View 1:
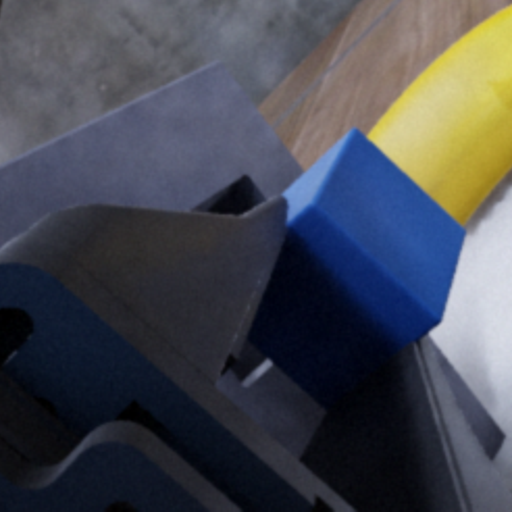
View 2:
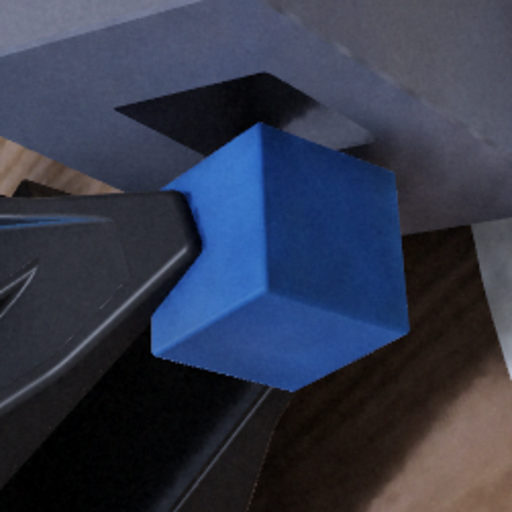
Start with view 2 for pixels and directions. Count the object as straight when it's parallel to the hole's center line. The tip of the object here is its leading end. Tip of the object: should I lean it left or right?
Right.
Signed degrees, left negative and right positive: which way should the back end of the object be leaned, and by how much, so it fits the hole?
-6°
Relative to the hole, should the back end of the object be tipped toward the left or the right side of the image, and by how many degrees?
Toward the left side, 6 degrees
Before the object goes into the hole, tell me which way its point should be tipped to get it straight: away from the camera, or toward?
Toward
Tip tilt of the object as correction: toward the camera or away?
As correction, the tip should be tilted 9° toward the camera.
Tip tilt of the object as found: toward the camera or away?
As found, the tip is tilted 9° away from the camera.
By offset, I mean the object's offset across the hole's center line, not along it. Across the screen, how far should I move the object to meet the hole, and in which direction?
4.2 mm to the left
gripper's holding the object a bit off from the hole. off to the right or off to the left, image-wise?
to the right
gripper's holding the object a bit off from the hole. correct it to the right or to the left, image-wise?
to the left
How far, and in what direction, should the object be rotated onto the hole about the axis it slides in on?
14 degrees clockwise
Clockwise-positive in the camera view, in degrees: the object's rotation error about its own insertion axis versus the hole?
-14°
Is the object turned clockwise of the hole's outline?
No.
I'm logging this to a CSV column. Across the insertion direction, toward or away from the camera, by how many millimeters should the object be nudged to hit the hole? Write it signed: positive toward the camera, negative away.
8.2
